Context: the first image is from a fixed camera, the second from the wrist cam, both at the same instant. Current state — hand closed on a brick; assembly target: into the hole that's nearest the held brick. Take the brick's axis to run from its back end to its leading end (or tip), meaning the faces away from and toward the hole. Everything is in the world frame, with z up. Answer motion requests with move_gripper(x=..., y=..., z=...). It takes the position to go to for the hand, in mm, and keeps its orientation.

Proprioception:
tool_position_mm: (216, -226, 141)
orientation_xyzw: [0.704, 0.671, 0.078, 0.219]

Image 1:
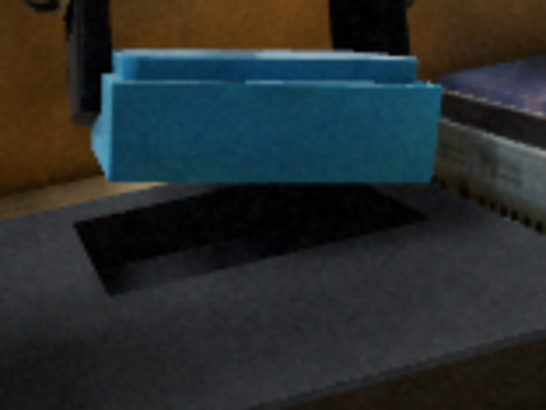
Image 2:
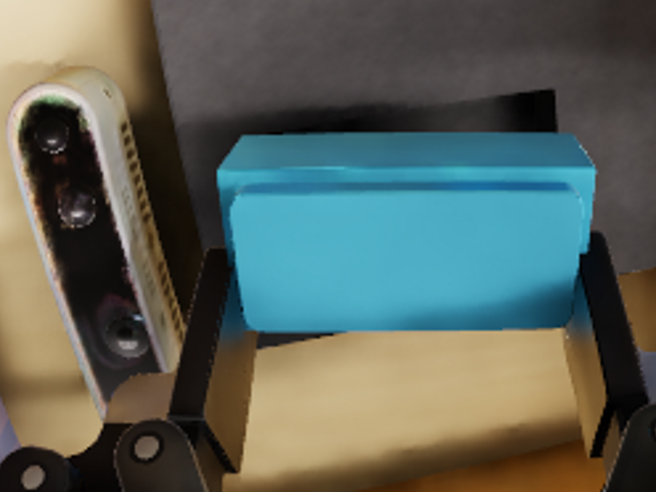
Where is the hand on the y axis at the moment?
-226
